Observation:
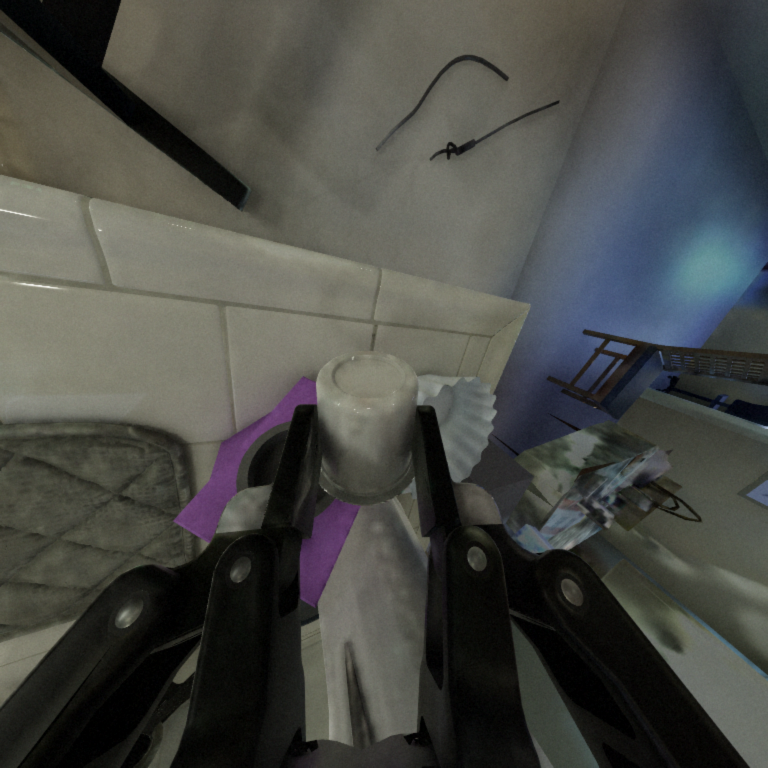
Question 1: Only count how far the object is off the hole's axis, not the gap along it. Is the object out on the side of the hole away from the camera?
No

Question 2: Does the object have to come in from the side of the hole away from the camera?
No

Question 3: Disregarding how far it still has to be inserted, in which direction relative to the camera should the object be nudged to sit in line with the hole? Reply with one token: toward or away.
away

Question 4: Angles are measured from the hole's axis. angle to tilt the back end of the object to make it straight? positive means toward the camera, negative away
+16°

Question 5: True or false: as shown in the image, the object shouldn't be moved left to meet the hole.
False

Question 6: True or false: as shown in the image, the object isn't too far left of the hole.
True
